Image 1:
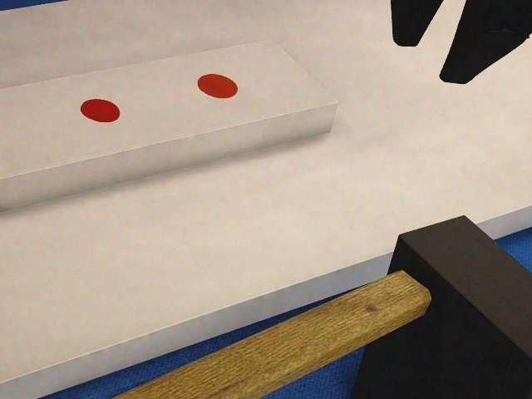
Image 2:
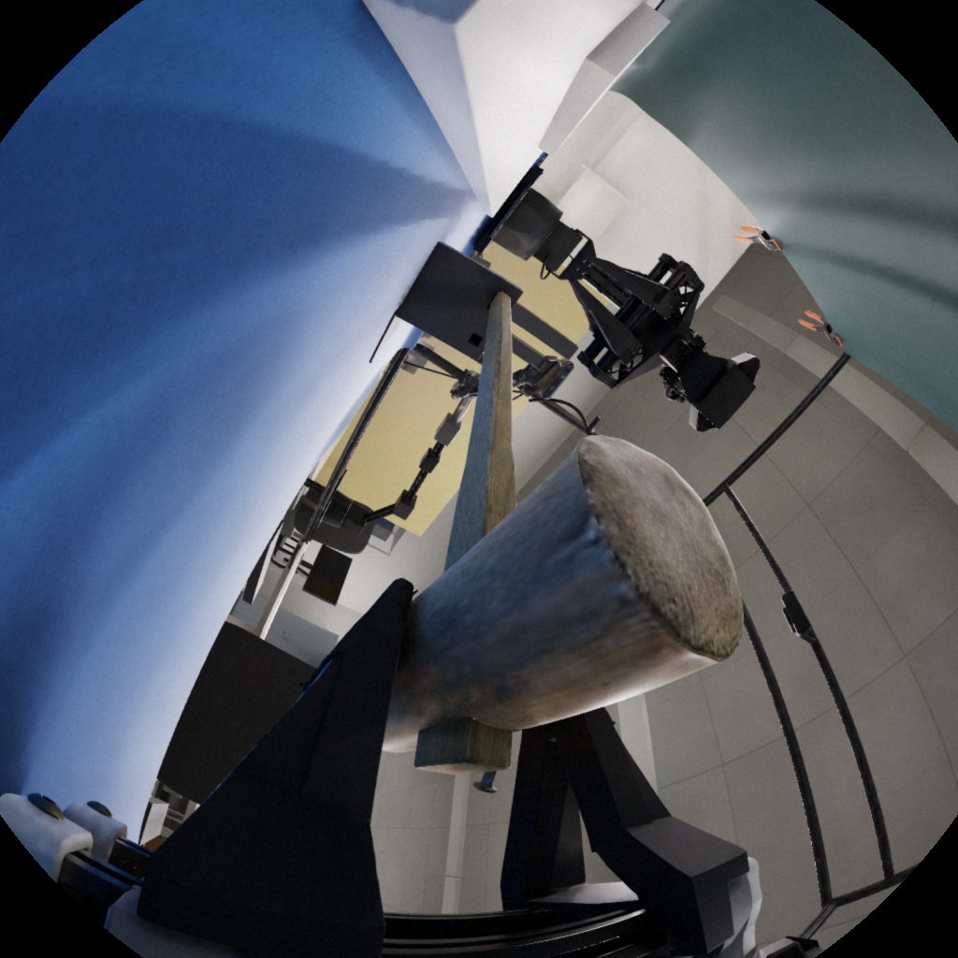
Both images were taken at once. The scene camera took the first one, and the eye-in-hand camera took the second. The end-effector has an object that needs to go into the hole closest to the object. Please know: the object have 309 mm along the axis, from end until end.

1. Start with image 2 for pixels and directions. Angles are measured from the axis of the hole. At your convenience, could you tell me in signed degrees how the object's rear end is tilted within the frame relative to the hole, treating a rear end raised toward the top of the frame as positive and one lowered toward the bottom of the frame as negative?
-9°
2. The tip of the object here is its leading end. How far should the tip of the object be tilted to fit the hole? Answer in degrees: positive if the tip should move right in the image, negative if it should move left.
-3°
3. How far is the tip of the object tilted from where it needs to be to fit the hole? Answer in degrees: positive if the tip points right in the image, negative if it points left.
+3°
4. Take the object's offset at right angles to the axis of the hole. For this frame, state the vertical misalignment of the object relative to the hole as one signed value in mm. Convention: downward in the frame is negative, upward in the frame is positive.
+3.0 mm
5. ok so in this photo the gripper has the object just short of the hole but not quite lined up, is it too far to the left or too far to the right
too far to the right
